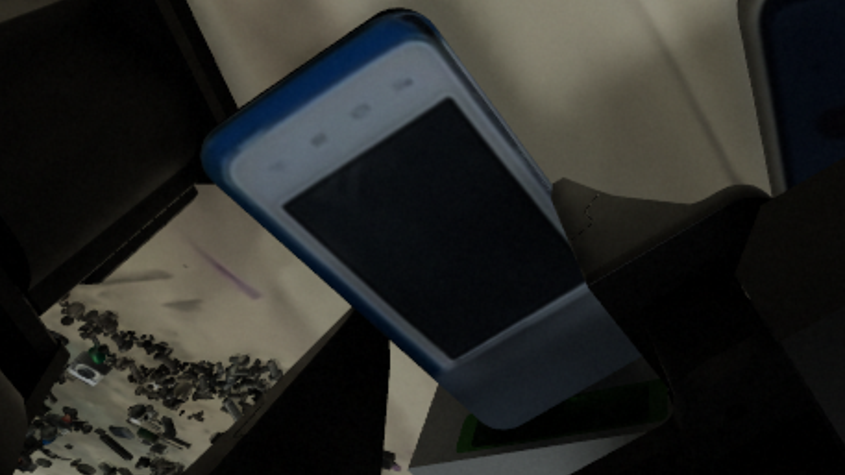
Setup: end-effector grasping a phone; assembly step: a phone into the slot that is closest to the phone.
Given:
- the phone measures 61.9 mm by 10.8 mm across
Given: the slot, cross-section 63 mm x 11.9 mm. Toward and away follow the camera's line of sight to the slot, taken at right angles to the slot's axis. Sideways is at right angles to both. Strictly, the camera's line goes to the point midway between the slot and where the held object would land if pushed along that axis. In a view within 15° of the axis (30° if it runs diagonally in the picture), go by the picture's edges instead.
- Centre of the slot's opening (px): (556, 417)
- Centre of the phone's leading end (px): (577, 381)
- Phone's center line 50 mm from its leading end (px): (488, 283)
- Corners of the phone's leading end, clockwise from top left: (508, 406), (643, 328), (653, 352), (510, 434)
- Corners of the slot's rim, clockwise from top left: (479, 415), (648, 383), (648, 419), (469, 448)
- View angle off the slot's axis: 43.7 deg
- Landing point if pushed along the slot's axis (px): (583, 389)
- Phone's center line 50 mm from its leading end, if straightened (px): (500, 275)
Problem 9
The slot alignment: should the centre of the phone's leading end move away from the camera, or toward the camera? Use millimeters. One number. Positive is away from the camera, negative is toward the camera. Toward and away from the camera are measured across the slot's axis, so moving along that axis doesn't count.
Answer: -0.9
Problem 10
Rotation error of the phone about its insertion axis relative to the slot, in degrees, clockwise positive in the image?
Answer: -18.2
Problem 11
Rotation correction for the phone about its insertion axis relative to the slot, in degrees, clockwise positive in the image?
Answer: +18.2
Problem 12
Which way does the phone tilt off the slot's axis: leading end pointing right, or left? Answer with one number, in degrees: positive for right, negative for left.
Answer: 4.6
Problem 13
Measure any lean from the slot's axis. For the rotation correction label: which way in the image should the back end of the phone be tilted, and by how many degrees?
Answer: Right, 4.6°
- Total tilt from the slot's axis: 4.7 deg
